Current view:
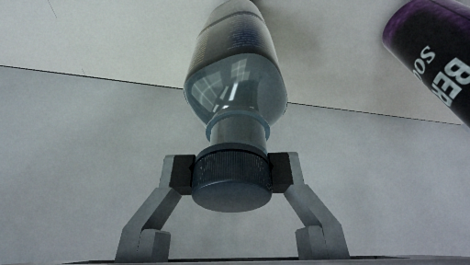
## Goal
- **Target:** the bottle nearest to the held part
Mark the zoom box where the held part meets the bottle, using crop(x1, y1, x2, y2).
crop(150, 110, 290, 250)
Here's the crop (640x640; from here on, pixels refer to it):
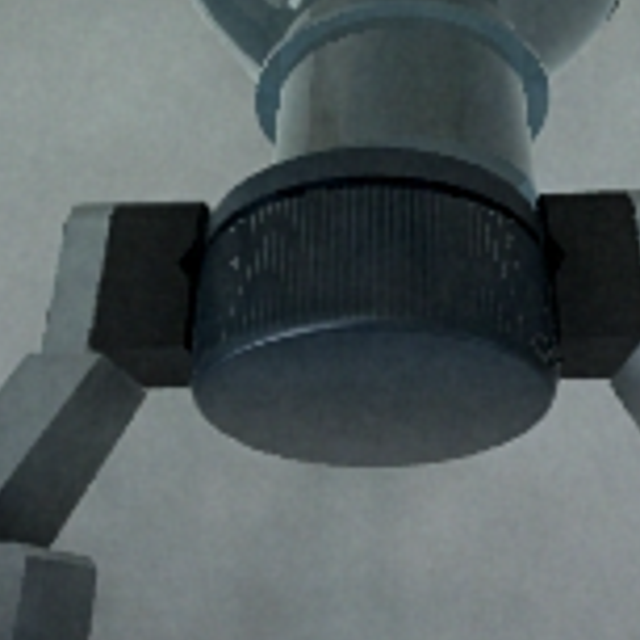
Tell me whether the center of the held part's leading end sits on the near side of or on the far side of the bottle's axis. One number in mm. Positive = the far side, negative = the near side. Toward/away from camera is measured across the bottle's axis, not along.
-0.4
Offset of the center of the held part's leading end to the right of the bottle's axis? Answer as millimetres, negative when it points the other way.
-3.5
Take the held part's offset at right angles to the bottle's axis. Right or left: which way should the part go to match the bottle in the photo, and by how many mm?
Right, 3.5 mm
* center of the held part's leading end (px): [375, 248]
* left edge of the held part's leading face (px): [209, 250]
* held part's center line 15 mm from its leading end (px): [374, 372]
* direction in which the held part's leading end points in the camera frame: [-0.01, -0.76, 0.65]
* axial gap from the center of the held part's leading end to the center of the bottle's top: 4.4 mm
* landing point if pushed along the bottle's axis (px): [375, 216]
